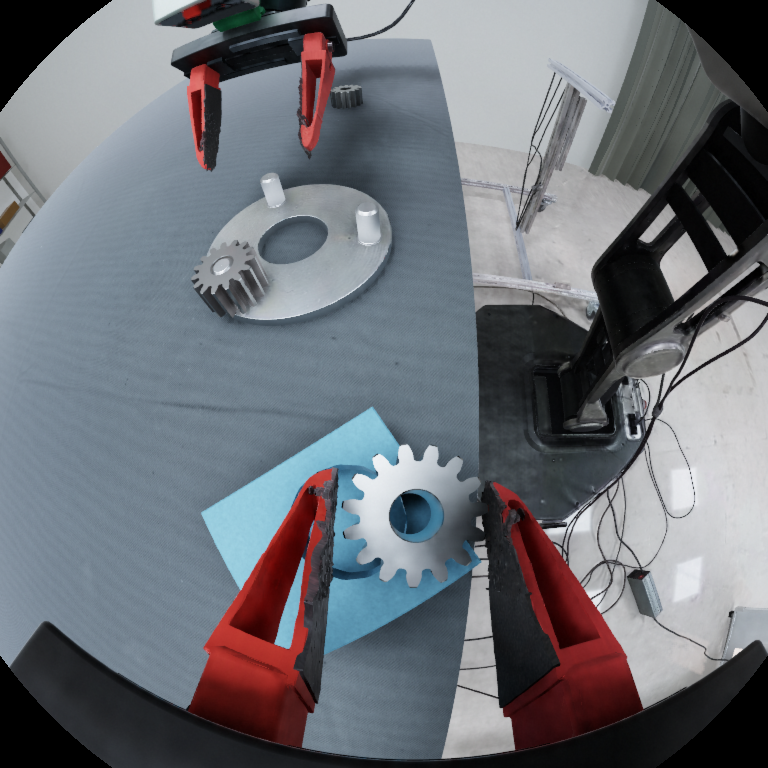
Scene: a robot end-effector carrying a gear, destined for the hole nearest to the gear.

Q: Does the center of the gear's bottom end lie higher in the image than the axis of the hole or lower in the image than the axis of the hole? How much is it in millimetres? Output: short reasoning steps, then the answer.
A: Leading end at [410, 513], hole at [346, 522]
Gap along the axis ≈ 3.2 mm
Pushed straight in, it lands at [409, 513]
Its miss has a component of 9.3 px up in the image
Scale that way ≈ 2.66 px/mm
Offset = 9.3 / 2.66 = 3.5 mm
Answer: higher, 3.5 mm
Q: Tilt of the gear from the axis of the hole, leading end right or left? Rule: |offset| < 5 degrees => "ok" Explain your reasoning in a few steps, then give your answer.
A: Leading end at [410, 513]
20 mm back along its center line: [414, 515]
If it were straight, that would be at [413, 514]
The difference has a component of 1.8 px right
At about 3.38 px/mm, that's 1.8 / 3.38 = 0.5 mm
Its tail end leans asin(0.5 / 20) = 1° that way, so its leading end points left
Answer: ok
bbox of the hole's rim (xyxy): [290, 464, 406, 579]
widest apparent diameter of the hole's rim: 118 px
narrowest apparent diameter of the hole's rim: 114 px
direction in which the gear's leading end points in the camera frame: [0.01, 0.37, 0.93]
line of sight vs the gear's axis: 4 degrees
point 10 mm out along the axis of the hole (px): [342, 523]
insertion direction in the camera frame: [0.03, 0.37, 0.93]
